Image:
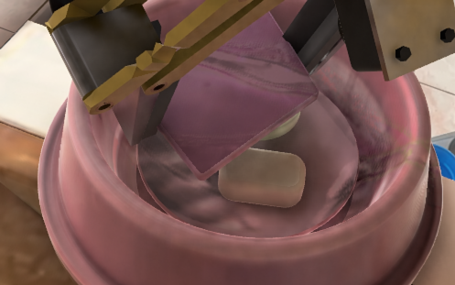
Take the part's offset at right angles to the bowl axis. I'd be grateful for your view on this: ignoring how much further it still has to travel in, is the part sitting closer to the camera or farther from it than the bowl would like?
farther

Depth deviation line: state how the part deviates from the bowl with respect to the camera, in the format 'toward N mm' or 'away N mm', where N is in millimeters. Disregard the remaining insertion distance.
away 3.3 mm

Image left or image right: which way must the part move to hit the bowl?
Image right
